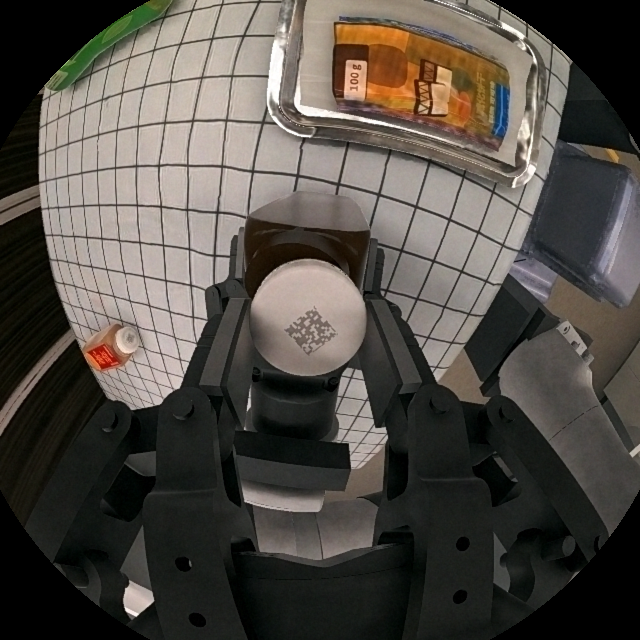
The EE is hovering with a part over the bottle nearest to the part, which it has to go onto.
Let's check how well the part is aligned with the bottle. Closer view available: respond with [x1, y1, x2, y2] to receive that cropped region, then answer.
[220, 170, 450, 400]
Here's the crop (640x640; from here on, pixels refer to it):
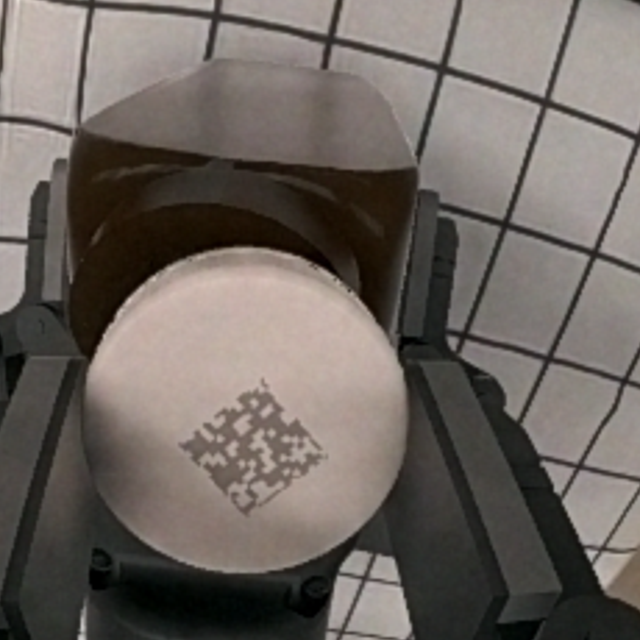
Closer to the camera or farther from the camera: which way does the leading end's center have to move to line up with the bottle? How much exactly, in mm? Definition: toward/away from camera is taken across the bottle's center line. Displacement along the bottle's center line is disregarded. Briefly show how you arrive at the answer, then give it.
Leading end at (243, 397), bottle at (206, 368)
Gap along the axis ≈ 7.1 mm
Pushed straight on, it lands at (248, 368)
Its miss has a component of 9.0 px closer to the camera
Scale that way ≈ 6.16 px/mm
Offset = 9.0 / 6.16 = 1.5 mm
=> 1.5 mm farther
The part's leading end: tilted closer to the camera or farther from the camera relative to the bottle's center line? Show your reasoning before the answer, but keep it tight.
If it were straight, the part would be seen about 34° from end-on
It's seen about 19° from end-on
Its back end leans 34 - 19 = 15° closer to the camera, so its leading end points farther from the camera
=> Farther
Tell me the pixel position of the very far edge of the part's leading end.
(214, 526)
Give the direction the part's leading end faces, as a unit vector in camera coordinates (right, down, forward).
[-0.07, -0.35, 0.93]
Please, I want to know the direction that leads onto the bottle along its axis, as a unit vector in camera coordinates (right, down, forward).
[0.06, -0.57, 0.82]
